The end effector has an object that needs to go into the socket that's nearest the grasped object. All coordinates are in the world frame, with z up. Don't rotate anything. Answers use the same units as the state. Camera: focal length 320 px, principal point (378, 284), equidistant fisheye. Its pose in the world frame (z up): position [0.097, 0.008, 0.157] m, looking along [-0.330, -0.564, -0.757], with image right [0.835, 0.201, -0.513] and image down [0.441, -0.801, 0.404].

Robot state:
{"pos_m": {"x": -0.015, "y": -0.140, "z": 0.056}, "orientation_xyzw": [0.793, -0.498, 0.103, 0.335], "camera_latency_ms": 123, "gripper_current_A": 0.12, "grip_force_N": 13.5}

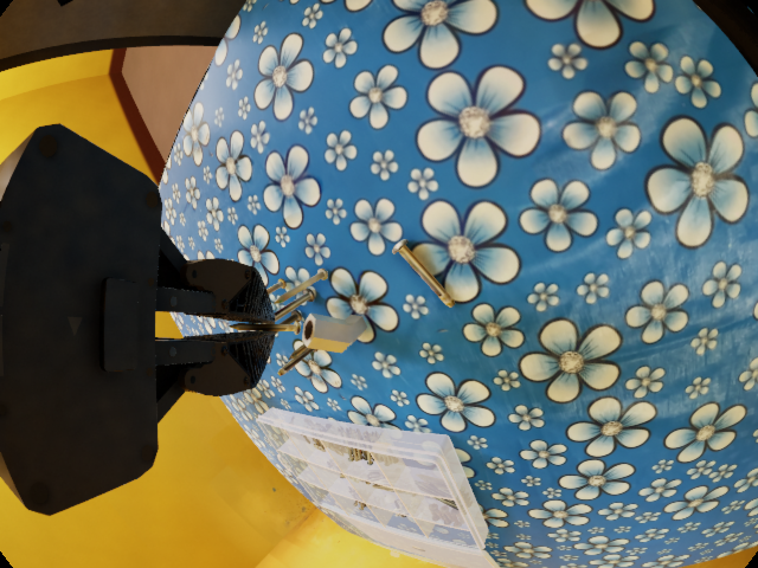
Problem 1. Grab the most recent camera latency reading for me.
123 ms

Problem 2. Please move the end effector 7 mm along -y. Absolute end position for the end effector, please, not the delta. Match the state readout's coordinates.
{"x": -0.015, "y": -0.147, "z": 0.056}
